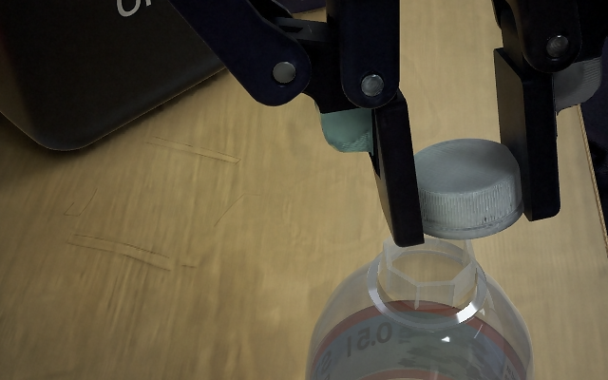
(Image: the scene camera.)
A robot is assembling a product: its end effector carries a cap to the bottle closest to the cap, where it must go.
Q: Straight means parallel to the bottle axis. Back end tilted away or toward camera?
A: away

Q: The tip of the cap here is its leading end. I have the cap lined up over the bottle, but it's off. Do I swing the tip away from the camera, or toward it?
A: Away from the camera.

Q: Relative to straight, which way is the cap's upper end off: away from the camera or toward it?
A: Its upper end is off away from the camera.

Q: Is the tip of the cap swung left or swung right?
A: It's swung right.

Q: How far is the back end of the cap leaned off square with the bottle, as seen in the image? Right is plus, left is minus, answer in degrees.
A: -10°

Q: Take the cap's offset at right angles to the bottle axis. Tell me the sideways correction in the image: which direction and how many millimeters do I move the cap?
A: Left, 7.5 mm

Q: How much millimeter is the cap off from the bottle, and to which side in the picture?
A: 7.5 mm to the right

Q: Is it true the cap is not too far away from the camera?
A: No
